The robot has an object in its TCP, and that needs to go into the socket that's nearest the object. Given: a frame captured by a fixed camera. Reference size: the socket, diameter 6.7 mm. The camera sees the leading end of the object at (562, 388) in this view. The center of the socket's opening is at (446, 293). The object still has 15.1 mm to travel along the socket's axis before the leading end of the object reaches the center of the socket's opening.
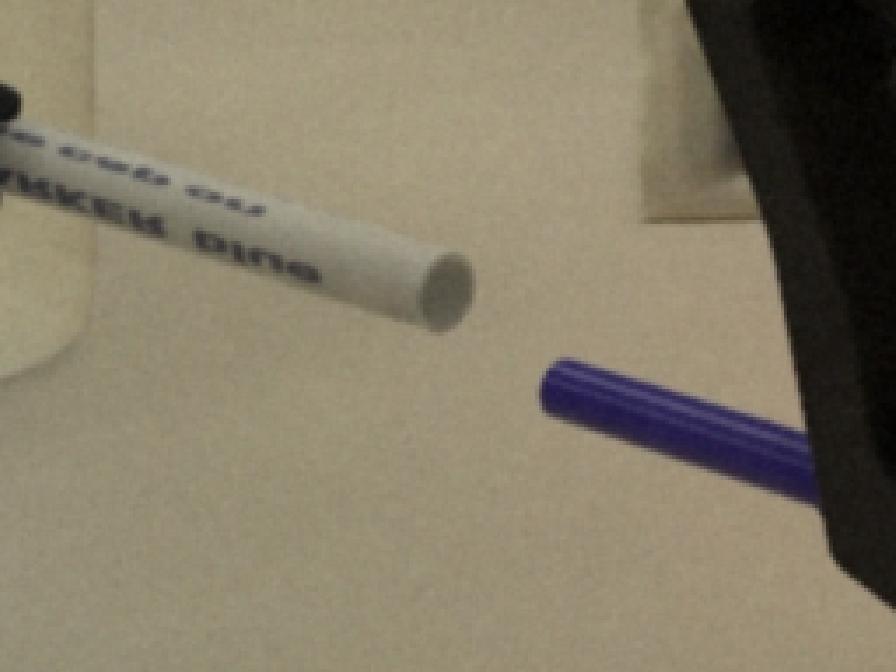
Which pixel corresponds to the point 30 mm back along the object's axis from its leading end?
(790, 462)
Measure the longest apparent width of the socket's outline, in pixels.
69 px
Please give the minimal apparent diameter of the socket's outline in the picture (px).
46 px
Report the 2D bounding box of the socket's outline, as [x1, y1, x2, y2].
[421, 259, 470, 327]
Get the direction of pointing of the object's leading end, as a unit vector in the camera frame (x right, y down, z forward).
[-0.73, -0.23, 0.64]
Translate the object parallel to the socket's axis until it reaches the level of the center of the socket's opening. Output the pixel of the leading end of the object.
(450, 351)
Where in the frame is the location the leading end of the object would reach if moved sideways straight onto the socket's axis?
(558, 329)
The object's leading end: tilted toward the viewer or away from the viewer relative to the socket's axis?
Away
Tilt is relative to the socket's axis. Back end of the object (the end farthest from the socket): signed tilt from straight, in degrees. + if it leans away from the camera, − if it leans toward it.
-3°
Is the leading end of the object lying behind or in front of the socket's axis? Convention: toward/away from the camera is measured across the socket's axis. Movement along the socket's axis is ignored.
Behind
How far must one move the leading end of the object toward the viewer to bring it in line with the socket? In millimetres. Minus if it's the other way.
3.2
